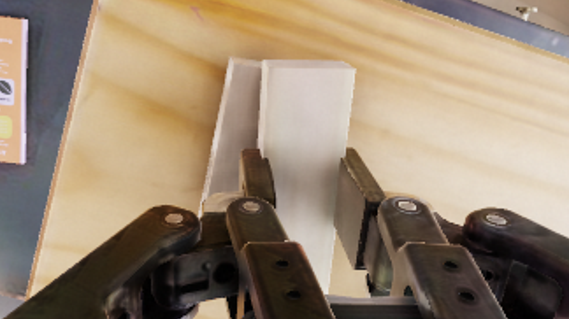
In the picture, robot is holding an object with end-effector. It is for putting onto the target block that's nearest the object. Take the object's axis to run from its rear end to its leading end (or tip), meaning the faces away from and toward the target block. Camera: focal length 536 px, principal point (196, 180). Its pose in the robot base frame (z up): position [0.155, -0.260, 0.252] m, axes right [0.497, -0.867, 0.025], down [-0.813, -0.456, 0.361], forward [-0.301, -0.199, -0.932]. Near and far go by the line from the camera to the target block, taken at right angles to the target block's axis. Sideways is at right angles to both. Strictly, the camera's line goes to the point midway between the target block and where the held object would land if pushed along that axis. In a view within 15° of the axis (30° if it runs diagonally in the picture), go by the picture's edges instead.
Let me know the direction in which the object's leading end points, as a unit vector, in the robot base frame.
[0.02, -0.03, -1.00]
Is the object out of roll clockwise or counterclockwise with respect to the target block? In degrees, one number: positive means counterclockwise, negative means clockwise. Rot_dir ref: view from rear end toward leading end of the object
+9.3
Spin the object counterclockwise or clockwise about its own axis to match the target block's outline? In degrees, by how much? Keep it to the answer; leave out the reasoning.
clockwise, 9.3 degrees
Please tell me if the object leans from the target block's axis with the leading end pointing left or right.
right
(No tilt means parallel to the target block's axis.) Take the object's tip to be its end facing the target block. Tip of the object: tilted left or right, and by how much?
Right by 1.9°
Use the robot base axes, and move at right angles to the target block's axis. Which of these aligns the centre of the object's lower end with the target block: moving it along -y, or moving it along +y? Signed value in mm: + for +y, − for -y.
+11.5
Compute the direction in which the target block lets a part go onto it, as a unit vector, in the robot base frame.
[0.00, 0.00, -1.00]
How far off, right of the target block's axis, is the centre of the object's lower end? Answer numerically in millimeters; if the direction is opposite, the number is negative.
+14.6
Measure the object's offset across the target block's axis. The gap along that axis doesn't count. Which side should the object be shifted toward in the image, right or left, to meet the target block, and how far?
Left, 14.6 mm
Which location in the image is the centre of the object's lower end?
(292, 174)
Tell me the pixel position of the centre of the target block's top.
(247, 181)
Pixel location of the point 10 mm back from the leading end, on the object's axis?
(297, 186)
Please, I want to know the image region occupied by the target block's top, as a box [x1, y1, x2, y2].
[190, 61, 312, 283]
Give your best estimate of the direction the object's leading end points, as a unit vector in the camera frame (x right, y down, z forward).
[0.01, -0.36, 0.93]
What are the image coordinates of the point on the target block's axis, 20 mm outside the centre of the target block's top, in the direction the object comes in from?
(254, 205)
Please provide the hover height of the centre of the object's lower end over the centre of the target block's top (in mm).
1.2 mm
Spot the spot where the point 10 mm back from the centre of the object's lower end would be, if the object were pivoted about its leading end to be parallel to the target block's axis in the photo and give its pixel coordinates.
(299, 186)
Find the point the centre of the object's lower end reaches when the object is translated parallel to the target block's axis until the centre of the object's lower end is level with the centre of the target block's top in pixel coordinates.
(292, 173)
